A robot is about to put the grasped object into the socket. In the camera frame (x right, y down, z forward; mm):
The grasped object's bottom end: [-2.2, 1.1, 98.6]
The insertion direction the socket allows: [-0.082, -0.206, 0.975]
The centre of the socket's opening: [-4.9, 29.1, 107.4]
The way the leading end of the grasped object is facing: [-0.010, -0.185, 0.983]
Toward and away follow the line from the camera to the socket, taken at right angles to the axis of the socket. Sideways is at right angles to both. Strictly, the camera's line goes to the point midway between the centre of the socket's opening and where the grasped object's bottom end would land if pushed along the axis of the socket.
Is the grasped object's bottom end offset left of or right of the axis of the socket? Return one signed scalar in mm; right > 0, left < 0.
6

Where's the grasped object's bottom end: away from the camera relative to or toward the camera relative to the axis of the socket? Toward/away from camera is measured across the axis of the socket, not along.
toward

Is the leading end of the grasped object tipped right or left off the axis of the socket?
right

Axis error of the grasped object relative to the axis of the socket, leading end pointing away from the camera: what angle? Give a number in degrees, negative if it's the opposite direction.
2
